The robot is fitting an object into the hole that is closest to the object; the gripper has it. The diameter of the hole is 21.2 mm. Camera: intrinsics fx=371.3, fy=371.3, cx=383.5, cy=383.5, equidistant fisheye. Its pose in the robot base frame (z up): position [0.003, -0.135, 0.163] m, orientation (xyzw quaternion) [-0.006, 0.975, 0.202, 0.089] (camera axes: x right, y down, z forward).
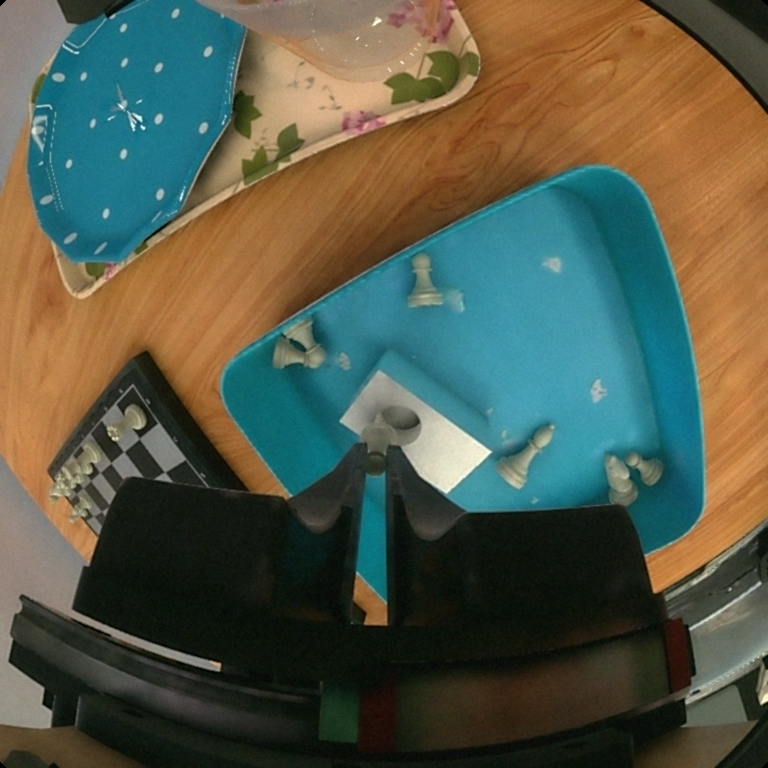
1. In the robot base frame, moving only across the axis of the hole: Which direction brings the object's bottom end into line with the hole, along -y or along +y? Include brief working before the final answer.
Move right ≈ 6.3 mm, along [-0.96, 0.28, 0.00]
Move farther from the camera ≈ -4.2 mm, along [0.28, 0.96, 0.00]
y: 6.3 × 0.28 + -4.2 × 0.96 = -2.3 mm
Final answer: -y
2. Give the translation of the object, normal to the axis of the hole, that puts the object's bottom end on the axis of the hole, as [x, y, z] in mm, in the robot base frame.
[-7.3, -2.3, 0.0]
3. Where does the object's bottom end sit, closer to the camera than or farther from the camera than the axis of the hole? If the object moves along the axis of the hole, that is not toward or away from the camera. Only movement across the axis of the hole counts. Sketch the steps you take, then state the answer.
Leading end at (378, 438), hole at (398, 425)
Gap along the axis ≈ 7.7 mm
Pushed straight in, it lands at (382, 429)
Its miss has a component of 8.0 px farther from the camera
Scale that way ≈ 1.89 px/mm
Offset = 8.0 / 1.89 = 4.2 mm
Final answer: farther
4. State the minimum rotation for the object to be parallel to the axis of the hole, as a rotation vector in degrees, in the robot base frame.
[1, 6, 0]
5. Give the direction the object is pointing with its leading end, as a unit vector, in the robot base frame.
[0.11, -0.02, -0.99]
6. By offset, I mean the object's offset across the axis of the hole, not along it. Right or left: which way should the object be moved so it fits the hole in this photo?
right
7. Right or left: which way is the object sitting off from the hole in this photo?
left
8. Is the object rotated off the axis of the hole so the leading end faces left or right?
left
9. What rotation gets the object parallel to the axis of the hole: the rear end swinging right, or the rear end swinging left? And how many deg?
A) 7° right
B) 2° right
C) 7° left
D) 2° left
C
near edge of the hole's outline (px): (404, 405)
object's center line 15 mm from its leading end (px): (376, 458)
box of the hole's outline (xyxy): [374, 404, 421, 445]
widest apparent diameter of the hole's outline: 47 px
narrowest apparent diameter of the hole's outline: 41 px
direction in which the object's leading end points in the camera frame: [0.06, -0.42, 0.91]
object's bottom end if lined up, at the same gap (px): (395, 434)
